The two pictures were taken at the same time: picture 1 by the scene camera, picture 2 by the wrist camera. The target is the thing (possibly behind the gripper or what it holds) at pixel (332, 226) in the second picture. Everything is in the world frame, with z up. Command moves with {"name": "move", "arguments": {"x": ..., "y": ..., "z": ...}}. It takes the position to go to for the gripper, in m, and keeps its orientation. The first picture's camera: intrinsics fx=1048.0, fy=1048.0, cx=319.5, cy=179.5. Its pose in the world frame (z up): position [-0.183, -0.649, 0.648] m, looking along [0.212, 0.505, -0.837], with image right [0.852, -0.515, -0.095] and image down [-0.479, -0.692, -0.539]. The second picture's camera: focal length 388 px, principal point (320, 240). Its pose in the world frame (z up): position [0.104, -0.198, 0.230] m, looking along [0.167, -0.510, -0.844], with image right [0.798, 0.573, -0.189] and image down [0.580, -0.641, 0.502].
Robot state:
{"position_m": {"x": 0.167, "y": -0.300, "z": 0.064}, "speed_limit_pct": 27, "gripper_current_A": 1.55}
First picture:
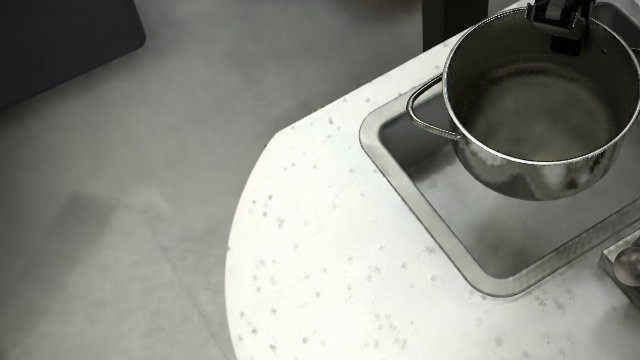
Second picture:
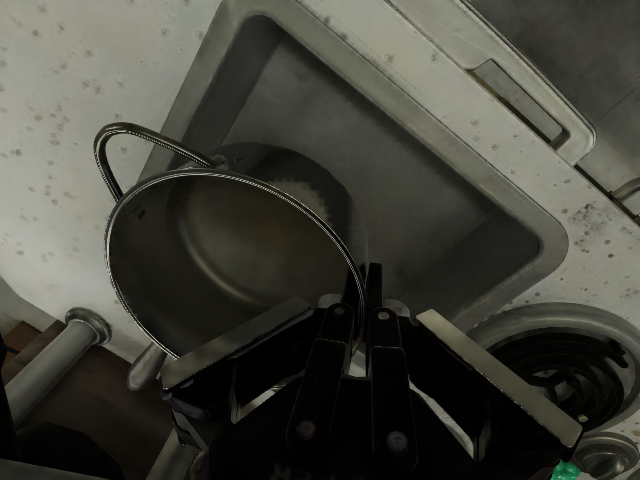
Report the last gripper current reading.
1.55 A
